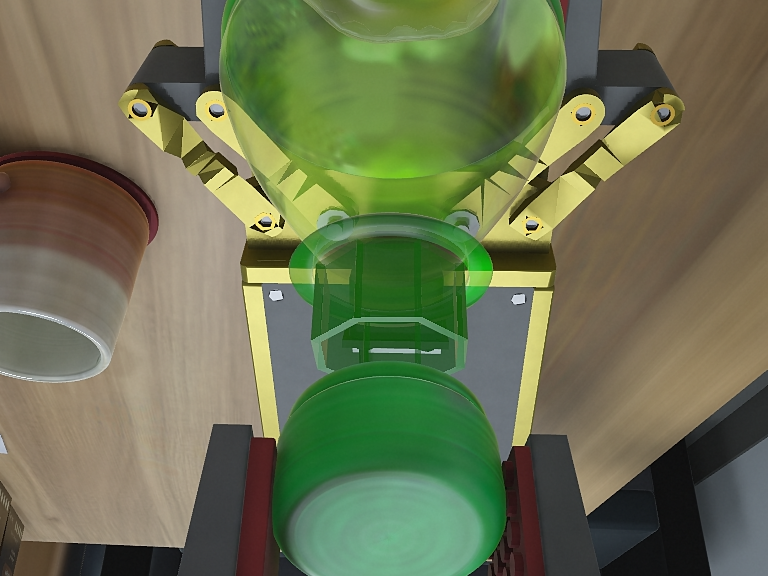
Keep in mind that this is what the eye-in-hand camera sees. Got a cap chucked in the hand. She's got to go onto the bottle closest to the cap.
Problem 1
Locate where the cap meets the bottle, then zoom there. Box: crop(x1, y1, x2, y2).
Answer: crop(180, 116, 640, 576)
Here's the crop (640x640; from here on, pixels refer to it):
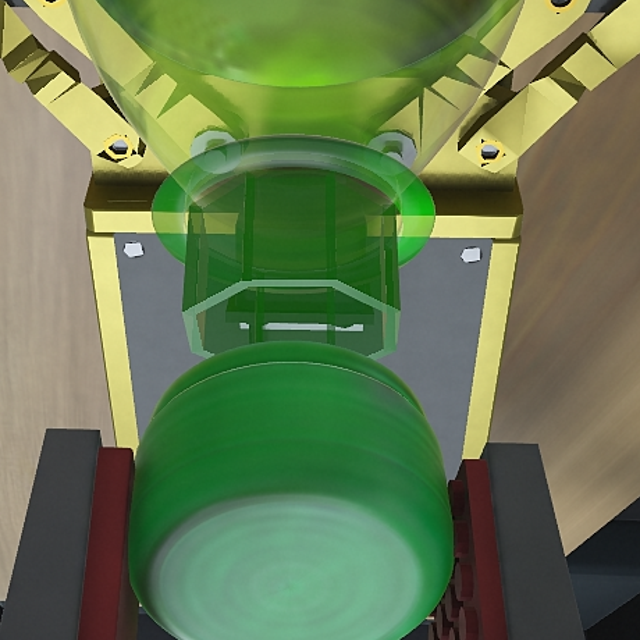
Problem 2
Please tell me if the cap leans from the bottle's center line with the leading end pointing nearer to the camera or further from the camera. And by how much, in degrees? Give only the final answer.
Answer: Further, 21 degrees
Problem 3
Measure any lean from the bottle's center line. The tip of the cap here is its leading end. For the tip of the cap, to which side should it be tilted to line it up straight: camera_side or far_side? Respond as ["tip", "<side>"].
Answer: ["tip", "camera_side"]
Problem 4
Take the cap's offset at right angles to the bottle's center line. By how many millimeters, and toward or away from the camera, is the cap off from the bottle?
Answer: 2.2 mm toward the camera.
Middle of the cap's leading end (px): [288, 442]
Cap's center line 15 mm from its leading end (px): [289, 567]
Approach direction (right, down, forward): [0.01, -0.85, 0.53]
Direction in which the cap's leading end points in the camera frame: [-0.01, -0.60, 0.80]
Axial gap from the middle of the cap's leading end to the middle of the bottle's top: 13.4 mm
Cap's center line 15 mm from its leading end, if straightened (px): [286, 594]
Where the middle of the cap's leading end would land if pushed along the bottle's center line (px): [289, 322]
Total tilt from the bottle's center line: 21 degrees
